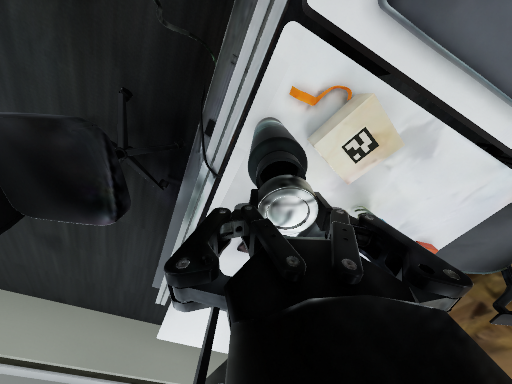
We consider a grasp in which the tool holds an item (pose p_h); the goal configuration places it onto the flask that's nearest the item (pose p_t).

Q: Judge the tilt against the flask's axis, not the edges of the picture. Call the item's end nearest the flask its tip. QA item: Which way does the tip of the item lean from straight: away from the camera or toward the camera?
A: The tip leans 3.6° toward the camera.

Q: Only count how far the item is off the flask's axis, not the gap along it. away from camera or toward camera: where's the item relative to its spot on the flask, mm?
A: away from camera, 17.9 mm

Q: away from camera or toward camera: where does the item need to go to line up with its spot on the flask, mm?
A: toward camera, 17.9 mm

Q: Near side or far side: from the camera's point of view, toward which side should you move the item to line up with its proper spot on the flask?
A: Near side
